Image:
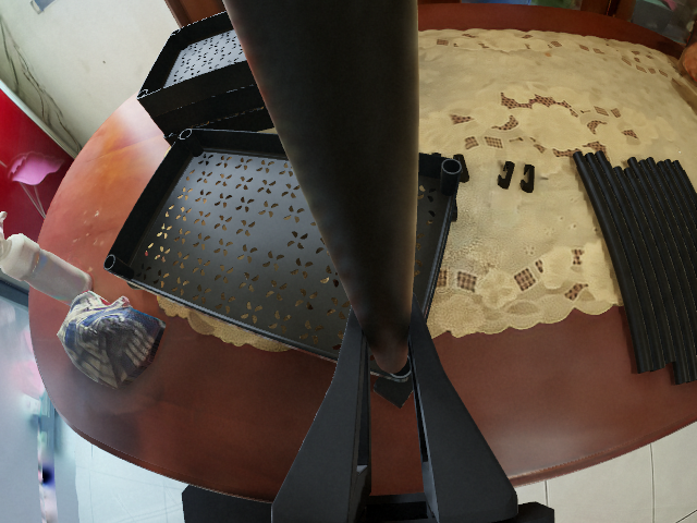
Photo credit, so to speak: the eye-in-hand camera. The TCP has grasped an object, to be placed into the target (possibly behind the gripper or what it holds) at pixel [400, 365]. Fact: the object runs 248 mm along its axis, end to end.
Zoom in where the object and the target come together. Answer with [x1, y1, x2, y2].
[330, 310, 440, 420]
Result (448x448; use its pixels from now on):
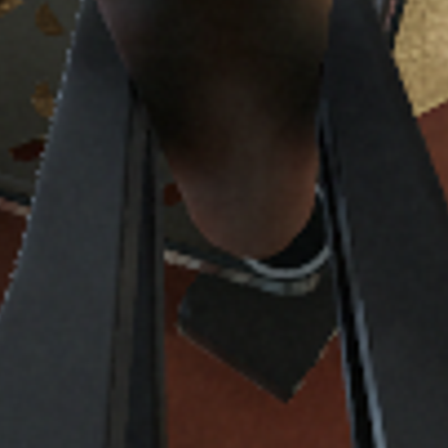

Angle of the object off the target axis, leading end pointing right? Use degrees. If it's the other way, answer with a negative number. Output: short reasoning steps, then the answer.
Leading end at x=254, y=212
50 mm back along its center line: x=242, y=141
If it were straight, that would be at x=237, y=144
The difference has a component of 5.0 px right
At about 9.19 px/mm, that's 5.0 / 9.19 = 0.5 mm
Its rear end leans asin(0.5 / 50) = 1° that way, so its leading end points left
Final answer: -1

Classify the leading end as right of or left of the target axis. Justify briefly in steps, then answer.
Leading end at x=254, y=212, target at x=285, y=225
Gap along the axis ≈ 29.3 mm
Pushed straight in, it lands at x=260, y=239
Its miss has a component of 25.3 px left
Scale that way ≈ 6.18 px/mm
Offset = 25.3 / 6.18 = 4.1 mm
Final answer: Left

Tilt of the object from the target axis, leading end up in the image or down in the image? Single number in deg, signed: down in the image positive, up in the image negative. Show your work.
Leading end at x=254, y=212
50 mm back along its center line: x=242, y=141
If it were straight, that would be at x=237, y=144
The difference has a component of 2.5 px up in the image
At about 9.03 px/mm, that's 2.5 / 9.03 = 0.3 mm
Its rear end leans asin(0.3 / 50) = 0° that way
Final answer: 0

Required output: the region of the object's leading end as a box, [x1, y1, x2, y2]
[206, 165, 301, 259]

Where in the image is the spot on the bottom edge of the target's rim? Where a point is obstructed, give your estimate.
x=287, y=268

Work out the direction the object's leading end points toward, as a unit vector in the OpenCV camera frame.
[0.14, 0.42, 0.89]

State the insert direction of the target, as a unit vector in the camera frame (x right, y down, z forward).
[0.15, 0.42, 0.89]

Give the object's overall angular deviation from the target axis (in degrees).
1
